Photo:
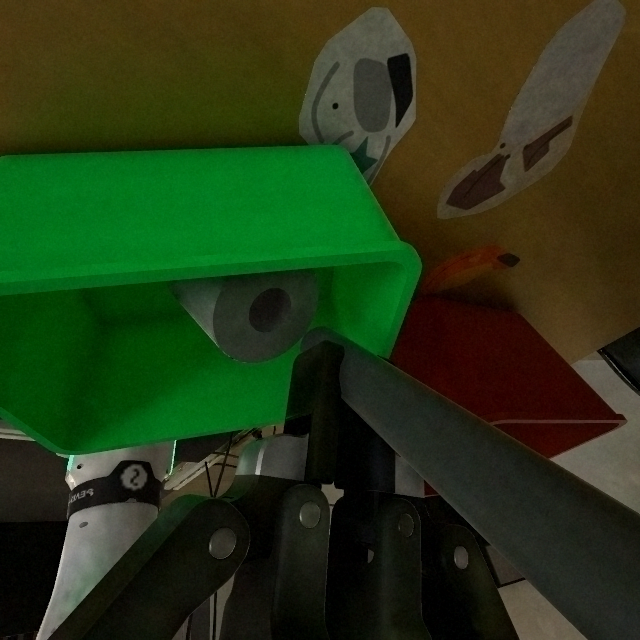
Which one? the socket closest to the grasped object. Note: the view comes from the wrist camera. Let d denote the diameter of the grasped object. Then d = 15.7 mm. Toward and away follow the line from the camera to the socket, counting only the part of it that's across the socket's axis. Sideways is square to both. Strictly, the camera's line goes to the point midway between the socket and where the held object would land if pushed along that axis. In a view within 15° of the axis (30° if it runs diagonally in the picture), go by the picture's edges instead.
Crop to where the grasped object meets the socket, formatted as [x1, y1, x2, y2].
[210, 190, 480, 460]
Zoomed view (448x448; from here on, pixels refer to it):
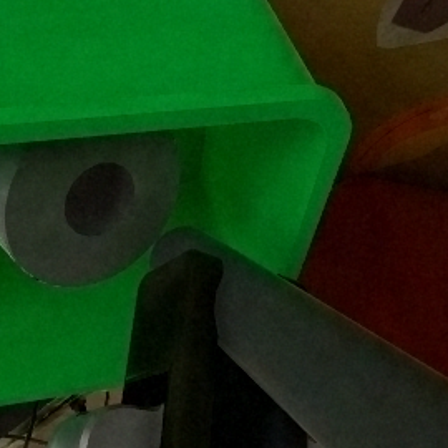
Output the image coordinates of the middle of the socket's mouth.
[100, 200]
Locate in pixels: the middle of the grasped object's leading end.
[180, 258]
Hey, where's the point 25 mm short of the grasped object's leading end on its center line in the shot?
[230, 297]
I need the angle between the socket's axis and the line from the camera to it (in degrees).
41
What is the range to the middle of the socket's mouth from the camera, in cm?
12.5 cm
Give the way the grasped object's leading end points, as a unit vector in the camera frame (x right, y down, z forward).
[-0.37, -0.22, 0.90]
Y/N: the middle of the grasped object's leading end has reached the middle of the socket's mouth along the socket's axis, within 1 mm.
no
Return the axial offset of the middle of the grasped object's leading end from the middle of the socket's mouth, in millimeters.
10
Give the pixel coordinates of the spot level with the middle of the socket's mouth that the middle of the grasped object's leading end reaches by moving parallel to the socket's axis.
[155, 239]
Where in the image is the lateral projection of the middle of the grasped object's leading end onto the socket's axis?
[126, 220]
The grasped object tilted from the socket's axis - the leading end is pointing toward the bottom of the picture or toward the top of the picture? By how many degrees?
0 deg
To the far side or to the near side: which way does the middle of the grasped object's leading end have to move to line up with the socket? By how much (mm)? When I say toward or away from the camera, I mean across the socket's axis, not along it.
20 mm to the near side
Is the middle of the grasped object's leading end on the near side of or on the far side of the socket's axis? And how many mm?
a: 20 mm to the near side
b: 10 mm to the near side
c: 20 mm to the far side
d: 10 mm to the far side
c
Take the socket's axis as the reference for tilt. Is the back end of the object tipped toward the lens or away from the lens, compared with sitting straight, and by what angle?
Toward the lens, 22°
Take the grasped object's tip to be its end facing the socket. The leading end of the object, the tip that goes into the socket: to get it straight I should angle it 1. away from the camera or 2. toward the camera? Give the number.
2
